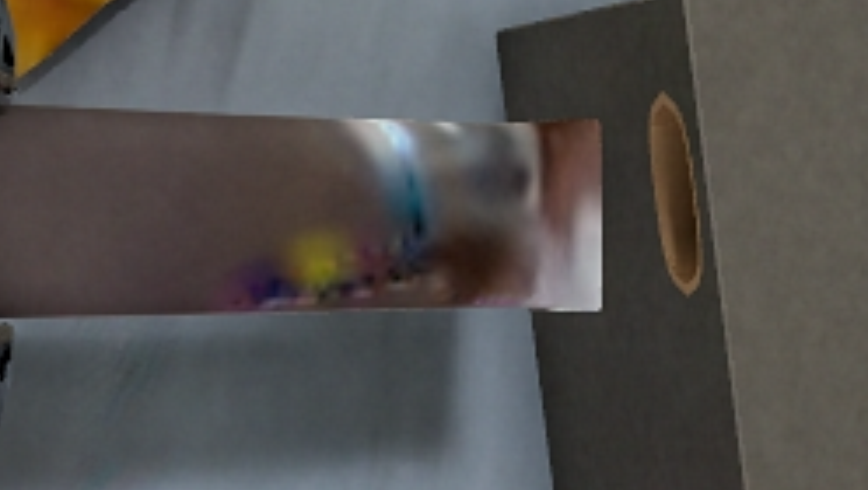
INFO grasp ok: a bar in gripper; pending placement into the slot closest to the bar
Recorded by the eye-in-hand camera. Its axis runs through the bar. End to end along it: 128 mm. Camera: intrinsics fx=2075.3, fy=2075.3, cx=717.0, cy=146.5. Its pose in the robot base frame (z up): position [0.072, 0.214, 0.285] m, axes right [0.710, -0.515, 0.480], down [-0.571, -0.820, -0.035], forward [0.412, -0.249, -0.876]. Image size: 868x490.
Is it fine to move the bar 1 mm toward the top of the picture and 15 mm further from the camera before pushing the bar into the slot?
Not yet. Swing the bar's rear end 7.5 degrees toward the bottom of the picture and 10.3 degrees further from the camera, pivoting on its leading end. Then make that move, and push it straight in.

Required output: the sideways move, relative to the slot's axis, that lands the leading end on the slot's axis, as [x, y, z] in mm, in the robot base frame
[0.2, 0.3, -14.6]

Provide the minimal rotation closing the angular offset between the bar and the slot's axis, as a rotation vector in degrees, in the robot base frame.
[-5, -9, 8]

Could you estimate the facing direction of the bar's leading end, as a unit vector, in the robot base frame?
[0.80, -0.58, -0.17]
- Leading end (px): (600, 215)
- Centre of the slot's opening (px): (674, 194)
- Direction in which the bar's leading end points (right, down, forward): [0.78, 0.03, 0.62]
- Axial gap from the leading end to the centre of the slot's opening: 18 mm
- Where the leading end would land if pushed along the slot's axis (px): (731, 195)
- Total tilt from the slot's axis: 12.7 degrees
